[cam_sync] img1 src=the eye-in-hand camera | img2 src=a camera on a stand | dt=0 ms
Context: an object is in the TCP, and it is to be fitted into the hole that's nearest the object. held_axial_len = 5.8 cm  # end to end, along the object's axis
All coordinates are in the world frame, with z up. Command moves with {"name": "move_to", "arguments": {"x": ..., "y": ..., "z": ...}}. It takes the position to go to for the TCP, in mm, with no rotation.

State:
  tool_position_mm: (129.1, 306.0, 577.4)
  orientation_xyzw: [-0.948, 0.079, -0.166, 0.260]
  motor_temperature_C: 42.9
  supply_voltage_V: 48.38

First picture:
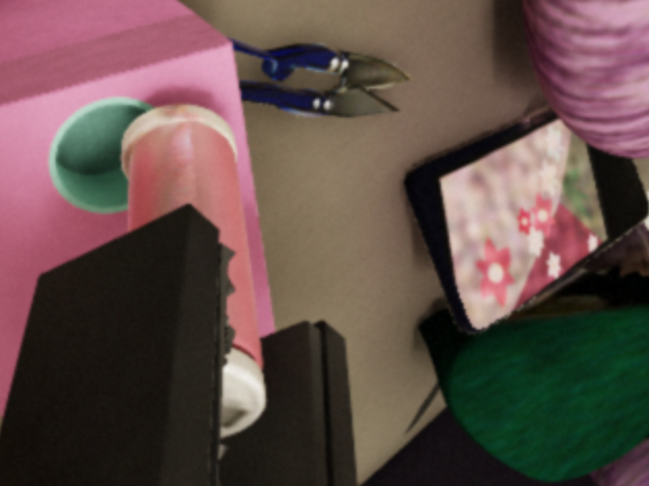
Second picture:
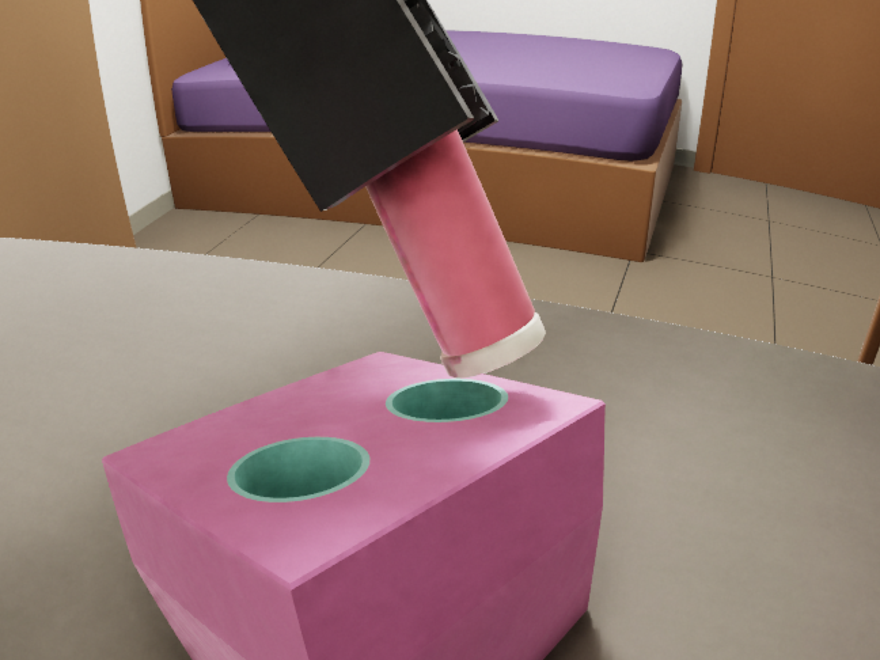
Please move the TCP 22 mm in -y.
{"name": "move_to", "arguments": {"x": 129.1, "y": 284.0, "z": 577.4}}
